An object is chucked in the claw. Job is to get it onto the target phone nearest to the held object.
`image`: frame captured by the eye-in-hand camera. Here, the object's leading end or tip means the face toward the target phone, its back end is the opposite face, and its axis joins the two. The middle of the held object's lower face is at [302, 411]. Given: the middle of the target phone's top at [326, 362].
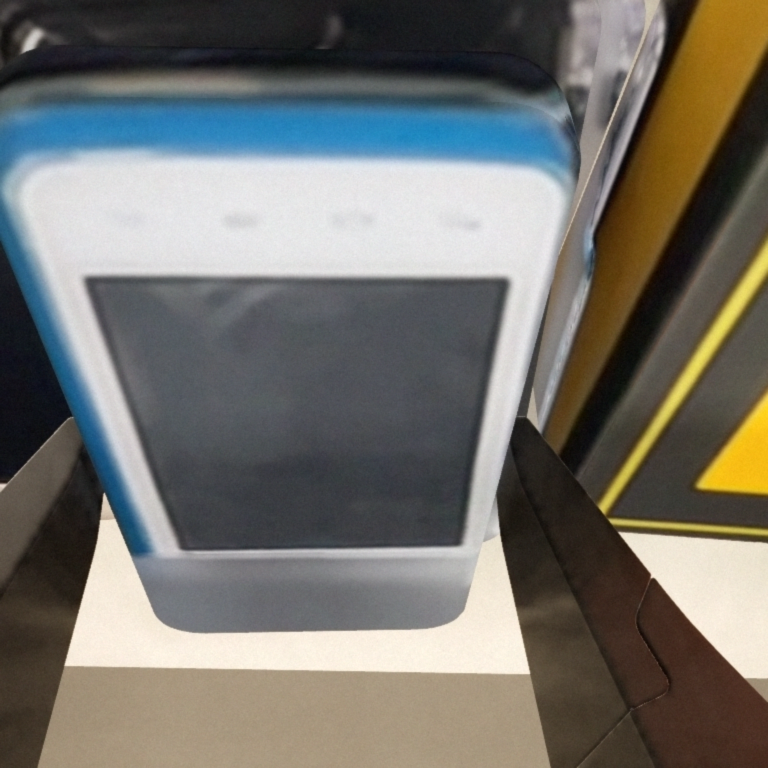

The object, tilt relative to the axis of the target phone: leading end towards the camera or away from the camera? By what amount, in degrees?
0°
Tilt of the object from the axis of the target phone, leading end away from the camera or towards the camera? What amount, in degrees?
0°
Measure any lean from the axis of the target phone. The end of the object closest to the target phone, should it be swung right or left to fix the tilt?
It should be swung right.
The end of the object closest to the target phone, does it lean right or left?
It leans left.
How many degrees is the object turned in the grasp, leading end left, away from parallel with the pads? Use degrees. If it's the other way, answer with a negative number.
0
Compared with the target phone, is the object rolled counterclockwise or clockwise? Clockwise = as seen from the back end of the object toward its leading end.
clockwise
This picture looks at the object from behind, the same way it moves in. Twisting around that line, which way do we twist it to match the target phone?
Counterclockwise.
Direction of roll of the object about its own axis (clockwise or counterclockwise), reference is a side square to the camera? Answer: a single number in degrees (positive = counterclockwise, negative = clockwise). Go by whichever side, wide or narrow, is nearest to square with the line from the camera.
3
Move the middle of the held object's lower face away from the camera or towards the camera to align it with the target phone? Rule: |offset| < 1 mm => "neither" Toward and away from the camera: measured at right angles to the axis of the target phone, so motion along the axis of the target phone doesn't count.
away
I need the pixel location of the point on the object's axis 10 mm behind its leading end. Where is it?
[300, 465]
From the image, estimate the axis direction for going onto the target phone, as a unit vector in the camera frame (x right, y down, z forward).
[0.00, -0.78, 0.62]
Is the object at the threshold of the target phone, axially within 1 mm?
no
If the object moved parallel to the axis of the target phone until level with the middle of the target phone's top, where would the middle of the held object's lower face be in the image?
[309, 327]
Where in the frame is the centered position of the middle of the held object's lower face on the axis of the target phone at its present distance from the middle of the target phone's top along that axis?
[321, 445]
